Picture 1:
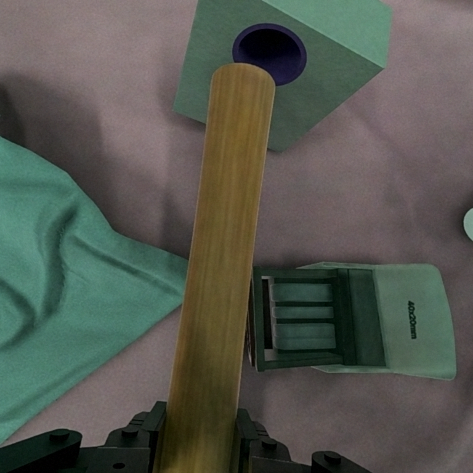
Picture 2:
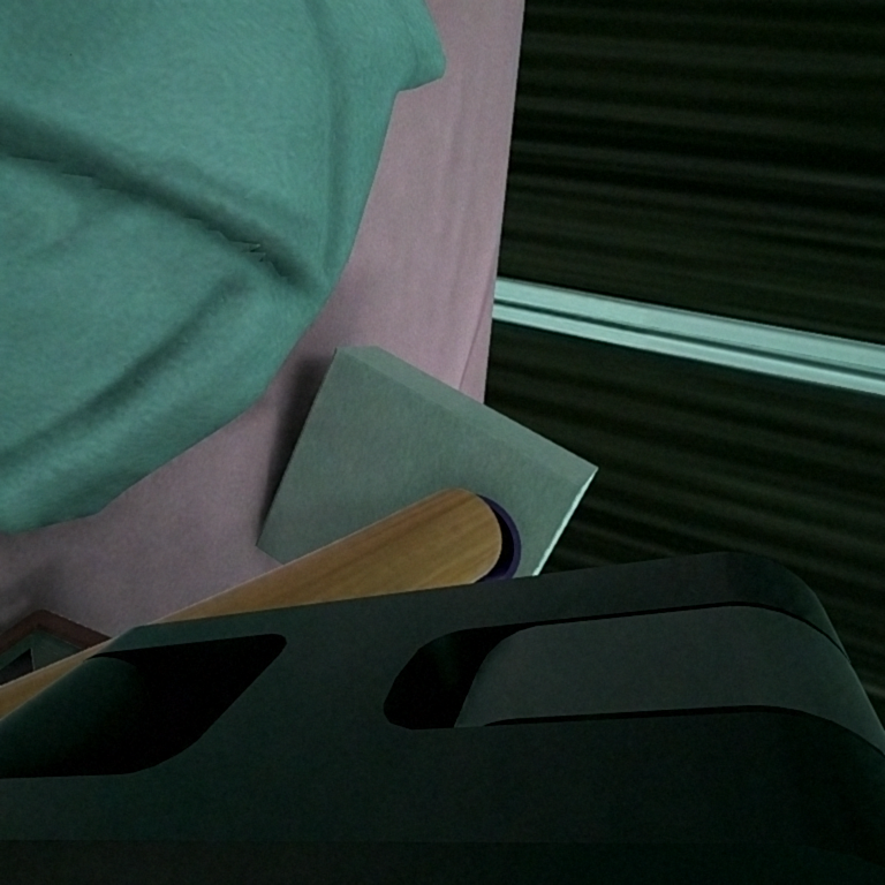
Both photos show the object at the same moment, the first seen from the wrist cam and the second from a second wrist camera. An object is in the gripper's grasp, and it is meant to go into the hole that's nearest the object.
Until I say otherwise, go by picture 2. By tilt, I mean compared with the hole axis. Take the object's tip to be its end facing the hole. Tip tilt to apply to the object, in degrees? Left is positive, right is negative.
+11°
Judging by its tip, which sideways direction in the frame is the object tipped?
Right
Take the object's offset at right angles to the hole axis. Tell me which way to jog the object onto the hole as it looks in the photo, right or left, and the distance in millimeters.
Left, 2.2 millimeters
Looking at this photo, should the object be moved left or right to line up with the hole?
It should be moved left.
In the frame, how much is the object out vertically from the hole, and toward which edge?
8.1 mm, toward the top edge
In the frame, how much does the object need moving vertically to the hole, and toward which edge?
8.1 mm, toward the bottom edge
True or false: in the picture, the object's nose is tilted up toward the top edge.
True
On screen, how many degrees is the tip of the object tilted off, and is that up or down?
3°, up
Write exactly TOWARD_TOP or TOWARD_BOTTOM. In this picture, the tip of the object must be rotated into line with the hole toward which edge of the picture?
TOWARD_BOTTOM
